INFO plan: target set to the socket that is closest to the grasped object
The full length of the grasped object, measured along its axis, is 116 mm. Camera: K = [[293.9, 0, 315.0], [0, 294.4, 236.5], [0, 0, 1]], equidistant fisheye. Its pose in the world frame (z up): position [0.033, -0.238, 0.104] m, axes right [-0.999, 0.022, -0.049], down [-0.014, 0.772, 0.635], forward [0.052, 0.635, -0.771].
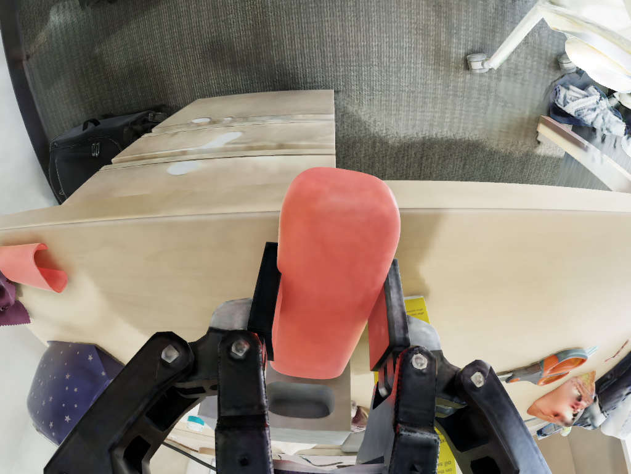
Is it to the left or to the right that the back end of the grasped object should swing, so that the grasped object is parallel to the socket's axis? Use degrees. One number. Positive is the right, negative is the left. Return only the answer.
-4
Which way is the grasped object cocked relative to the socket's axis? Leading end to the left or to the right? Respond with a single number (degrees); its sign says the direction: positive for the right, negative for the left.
-4
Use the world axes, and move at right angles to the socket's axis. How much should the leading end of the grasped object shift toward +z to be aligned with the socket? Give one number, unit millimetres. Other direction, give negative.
18.0
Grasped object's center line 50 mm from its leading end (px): (318, 315)
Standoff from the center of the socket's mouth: 18.8 mm
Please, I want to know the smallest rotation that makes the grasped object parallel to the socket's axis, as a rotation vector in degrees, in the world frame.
[3, 0, 4]
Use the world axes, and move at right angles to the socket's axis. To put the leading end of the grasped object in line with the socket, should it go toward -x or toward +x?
+x
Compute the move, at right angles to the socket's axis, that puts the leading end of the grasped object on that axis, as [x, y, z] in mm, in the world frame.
[3.5, -0.2, 18.0]
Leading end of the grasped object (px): (307, 360)
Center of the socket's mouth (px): (298, 400)
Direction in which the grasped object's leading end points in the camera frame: [-0.12, 0.73, 0.67]
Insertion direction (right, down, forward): [-0.05, 0.77, 0.64]
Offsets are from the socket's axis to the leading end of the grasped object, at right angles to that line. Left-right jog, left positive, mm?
4.3 mm
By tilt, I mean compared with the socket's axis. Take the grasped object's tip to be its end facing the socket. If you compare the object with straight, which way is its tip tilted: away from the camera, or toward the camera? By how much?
Away from the camera, 3 degrees
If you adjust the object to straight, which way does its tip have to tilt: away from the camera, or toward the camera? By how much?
Toward the camera, 3 degrees
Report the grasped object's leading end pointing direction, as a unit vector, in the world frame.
[0.15, 0.99, -0.05]
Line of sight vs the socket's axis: 19 deg
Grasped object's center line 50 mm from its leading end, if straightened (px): (310, 309)
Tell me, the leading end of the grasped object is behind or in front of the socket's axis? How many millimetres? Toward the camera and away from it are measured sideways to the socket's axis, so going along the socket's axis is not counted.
Behind, 17.9 mm
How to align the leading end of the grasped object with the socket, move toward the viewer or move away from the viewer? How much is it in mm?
Toward, 17.9 mm
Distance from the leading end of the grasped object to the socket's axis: 18.4 mm
